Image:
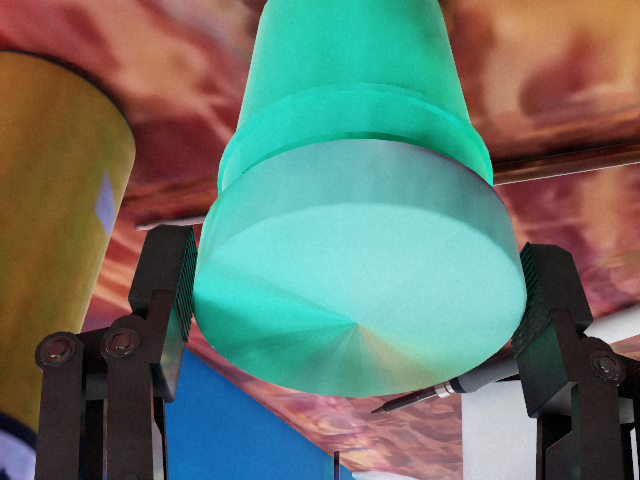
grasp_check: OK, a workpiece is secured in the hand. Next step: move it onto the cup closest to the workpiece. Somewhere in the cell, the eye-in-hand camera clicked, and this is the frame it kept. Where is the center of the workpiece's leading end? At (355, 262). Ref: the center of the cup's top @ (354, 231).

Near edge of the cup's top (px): (352, 129)
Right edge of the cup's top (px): (488, 228)
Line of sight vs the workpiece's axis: 50 degrees
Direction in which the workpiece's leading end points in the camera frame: [0.02, -0.74, 0.67]
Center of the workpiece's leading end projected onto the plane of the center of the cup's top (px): (354, 229)
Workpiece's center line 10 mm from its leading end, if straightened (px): (355, 302)
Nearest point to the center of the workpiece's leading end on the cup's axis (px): (354, 264)

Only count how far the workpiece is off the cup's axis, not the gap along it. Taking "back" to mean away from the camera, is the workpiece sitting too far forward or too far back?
too far forward

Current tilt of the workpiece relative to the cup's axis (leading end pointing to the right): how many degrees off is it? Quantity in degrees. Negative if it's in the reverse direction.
-1
